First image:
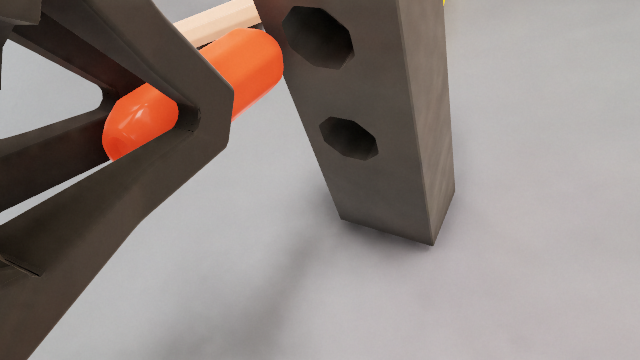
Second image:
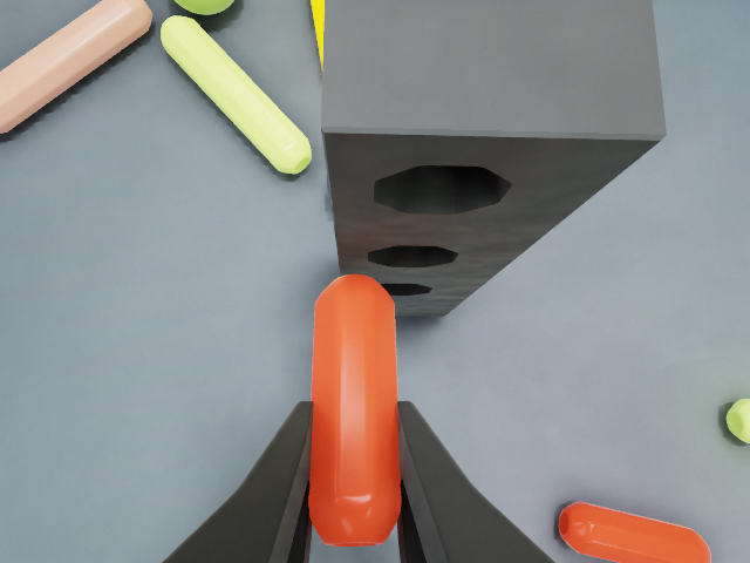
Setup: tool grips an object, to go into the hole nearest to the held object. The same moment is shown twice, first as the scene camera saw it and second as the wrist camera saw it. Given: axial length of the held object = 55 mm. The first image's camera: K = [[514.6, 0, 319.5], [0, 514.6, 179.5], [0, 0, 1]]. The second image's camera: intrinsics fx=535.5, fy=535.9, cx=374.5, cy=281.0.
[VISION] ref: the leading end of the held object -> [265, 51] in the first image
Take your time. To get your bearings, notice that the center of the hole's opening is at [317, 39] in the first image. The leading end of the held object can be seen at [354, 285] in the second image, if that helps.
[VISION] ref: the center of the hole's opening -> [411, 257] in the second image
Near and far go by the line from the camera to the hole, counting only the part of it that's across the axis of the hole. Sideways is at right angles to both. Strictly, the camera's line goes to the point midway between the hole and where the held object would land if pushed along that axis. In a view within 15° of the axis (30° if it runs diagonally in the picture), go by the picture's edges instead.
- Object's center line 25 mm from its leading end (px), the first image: [210, 91]
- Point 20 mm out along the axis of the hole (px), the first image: [283, 90]
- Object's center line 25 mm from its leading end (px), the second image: [354, 388]
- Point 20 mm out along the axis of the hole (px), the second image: [412, 342]
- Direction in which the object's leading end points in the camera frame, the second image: [-0.02, -0.87, 0.50]
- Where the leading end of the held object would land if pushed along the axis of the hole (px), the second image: [355, 256]
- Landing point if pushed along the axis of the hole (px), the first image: [277, 35]
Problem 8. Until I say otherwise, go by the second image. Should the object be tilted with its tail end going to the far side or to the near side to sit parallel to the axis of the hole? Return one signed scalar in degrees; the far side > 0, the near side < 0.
19
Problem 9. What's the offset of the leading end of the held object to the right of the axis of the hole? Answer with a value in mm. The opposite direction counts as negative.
-13.4
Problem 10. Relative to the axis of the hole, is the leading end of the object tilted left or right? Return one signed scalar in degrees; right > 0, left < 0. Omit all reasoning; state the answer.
-2
